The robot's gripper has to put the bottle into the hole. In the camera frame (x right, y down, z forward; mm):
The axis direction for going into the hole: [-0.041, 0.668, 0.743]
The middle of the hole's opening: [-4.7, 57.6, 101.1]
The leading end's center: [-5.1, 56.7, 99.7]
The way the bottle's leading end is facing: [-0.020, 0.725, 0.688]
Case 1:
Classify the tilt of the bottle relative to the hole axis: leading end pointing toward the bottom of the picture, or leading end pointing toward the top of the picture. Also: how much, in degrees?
down, 4.6°
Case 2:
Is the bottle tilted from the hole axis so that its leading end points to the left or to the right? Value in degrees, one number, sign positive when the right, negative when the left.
1.2
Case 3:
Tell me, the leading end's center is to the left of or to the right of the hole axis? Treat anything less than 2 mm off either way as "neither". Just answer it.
neither
